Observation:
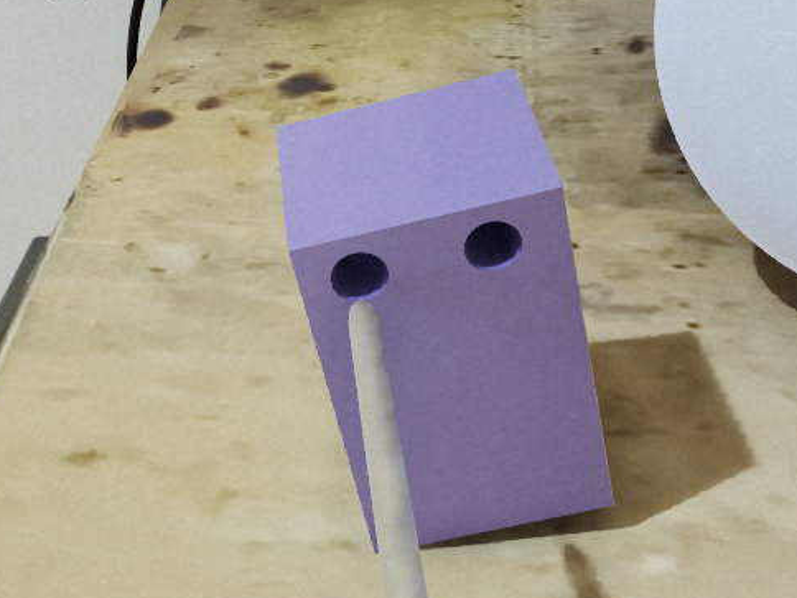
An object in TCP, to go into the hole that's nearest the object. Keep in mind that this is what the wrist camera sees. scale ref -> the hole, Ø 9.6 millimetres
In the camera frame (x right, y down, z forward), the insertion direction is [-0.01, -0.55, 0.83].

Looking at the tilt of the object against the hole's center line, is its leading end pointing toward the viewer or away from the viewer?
away
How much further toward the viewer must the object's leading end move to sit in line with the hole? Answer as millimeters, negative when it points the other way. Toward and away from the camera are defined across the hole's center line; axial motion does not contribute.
-4.6
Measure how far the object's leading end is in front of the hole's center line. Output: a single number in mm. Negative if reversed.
4.6
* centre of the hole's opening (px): [359, 277]
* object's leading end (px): [360, 303]
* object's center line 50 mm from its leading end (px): [383, 450]
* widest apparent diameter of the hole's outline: 59 px
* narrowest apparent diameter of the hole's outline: 48 px
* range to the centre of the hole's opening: 25.2 cm
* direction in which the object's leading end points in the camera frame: [0.03, -0.37, 0.93]
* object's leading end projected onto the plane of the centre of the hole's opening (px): [352, 254]
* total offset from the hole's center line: 4.7 mm
